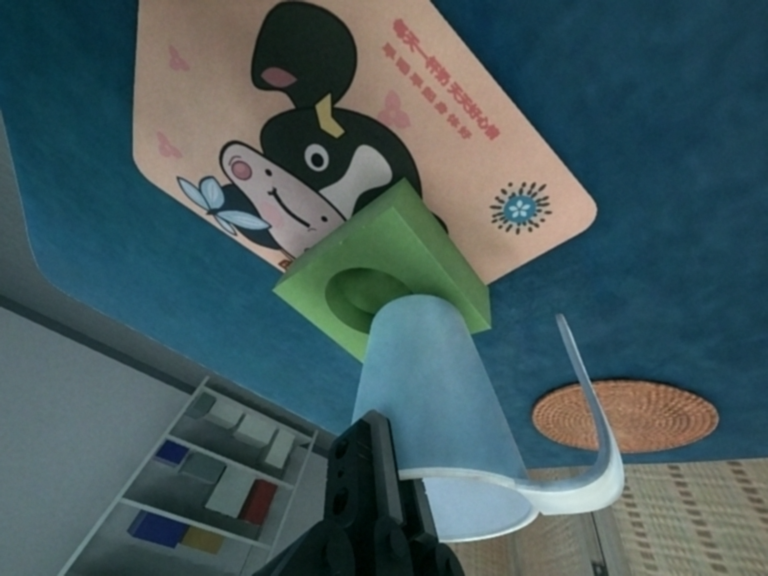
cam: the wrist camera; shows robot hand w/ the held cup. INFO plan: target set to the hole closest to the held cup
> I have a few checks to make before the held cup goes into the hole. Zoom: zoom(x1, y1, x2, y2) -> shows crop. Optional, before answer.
zoom(230, 140, 640, 550)
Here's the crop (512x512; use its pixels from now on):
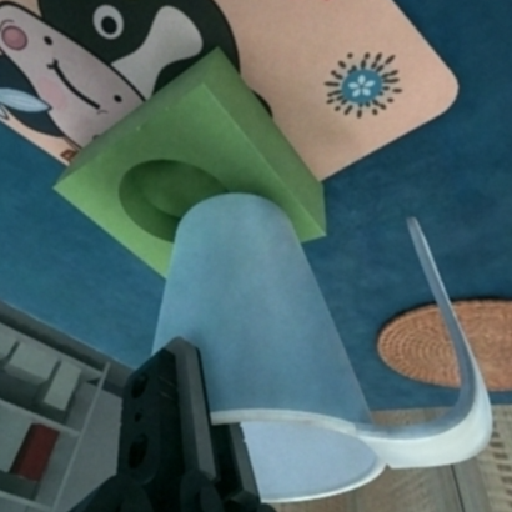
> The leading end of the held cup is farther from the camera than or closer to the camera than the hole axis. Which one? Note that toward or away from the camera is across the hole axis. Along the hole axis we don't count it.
Farther
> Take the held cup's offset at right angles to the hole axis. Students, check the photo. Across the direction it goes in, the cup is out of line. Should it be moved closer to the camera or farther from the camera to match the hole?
Closer
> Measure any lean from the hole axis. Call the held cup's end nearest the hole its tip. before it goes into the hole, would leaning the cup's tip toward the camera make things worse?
no
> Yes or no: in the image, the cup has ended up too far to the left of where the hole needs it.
No
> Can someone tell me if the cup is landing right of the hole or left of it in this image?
It's landing right of it.
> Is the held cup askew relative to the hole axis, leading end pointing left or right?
Left
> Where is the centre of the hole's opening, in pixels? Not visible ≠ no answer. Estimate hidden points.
(176, 206)
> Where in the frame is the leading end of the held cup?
(233, 235)
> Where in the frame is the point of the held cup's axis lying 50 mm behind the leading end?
(241, 317)
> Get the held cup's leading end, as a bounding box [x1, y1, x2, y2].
[178, 191, 289, 271]
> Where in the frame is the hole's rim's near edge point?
(183, 161)
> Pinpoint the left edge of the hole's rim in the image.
(118, 191)
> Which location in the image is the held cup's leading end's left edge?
(179, 227)
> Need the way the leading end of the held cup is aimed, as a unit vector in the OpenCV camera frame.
[0.03, -0.59, 0.81]
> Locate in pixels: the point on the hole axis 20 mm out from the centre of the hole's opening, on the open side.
(166, 234)
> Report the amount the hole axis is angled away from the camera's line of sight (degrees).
49.0°
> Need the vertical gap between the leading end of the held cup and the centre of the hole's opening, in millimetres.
7.1 mm
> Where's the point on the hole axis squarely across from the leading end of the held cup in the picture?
(172, 216)
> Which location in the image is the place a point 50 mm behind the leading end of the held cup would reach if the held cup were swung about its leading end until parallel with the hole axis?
(218, 321)
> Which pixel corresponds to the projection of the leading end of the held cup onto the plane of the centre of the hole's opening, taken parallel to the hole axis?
(235, 225)
